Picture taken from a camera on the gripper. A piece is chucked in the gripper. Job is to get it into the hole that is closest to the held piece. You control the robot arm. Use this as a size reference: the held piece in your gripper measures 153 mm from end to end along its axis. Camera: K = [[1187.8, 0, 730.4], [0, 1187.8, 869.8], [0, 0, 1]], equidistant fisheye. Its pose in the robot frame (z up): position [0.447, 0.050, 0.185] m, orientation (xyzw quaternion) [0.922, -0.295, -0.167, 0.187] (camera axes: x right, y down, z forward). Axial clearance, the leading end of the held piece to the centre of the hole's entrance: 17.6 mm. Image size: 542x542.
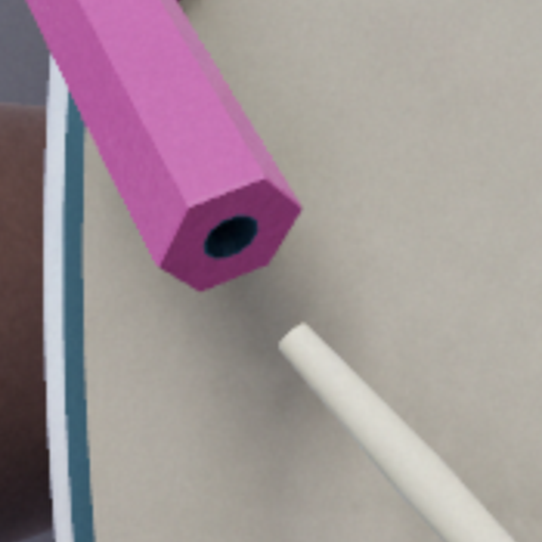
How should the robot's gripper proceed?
Tilt the piece's tail end 12° left and 23° closer to the camera, pivoting on its leading end. Move the piece 5 mm farther from the camera. Then slide it straight in.
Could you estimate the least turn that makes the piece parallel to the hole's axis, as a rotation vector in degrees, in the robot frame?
[-26, 0, 1]
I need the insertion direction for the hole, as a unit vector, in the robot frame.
[0.00, 0.96, -0.28]
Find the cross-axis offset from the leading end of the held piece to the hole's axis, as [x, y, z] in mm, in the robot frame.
[-2.8, -1.2, -4.1]
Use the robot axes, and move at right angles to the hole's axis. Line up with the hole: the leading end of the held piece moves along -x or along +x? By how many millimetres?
-x, 3 mm
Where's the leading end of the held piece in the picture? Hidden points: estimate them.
x=288, y=332
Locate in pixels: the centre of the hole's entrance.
x=231, y=237
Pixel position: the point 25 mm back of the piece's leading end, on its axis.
x=468, y=529
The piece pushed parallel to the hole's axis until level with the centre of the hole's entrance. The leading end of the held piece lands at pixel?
x=218, y=208
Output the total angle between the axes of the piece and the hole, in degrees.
26°
